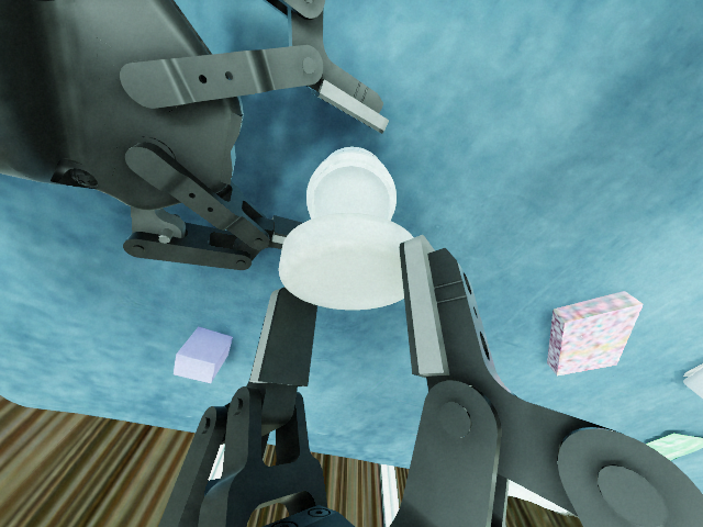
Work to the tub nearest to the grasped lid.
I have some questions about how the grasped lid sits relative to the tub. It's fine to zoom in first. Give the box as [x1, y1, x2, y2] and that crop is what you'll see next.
[170, 130, 460, 420]
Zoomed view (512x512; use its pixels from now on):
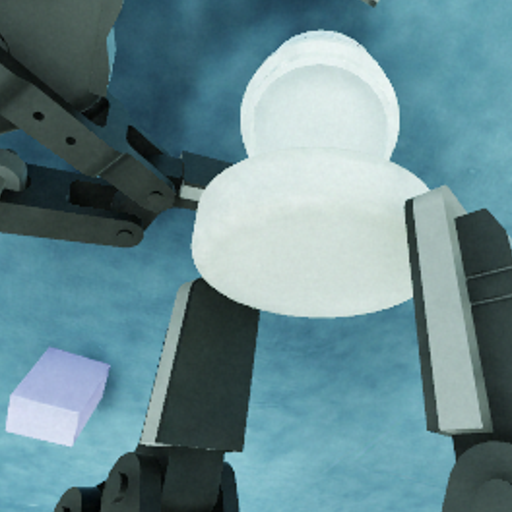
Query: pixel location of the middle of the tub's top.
(319, 138)
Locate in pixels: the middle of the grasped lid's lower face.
(318, 229)
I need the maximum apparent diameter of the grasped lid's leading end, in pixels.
241
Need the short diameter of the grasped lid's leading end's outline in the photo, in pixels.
135
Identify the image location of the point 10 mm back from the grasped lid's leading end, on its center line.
(317, 267)
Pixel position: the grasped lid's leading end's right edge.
(434, 233)
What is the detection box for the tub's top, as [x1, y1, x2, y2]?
[244, 57, 394, 204]
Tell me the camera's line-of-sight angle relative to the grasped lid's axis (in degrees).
57
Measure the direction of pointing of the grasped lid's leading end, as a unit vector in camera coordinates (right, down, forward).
[0.02, -0.84, 0.54]
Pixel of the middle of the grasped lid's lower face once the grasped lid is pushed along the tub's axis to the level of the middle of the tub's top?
(320, 173)
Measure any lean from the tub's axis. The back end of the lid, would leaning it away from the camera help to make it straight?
No
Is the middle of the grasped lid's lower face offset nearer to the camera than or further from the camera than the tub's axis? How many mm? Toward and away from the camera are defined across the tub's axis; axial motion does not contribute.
11.2 mm further
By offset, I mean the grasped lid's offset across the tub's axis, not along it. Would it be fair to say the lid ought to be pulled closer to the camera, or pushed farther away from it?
pulled
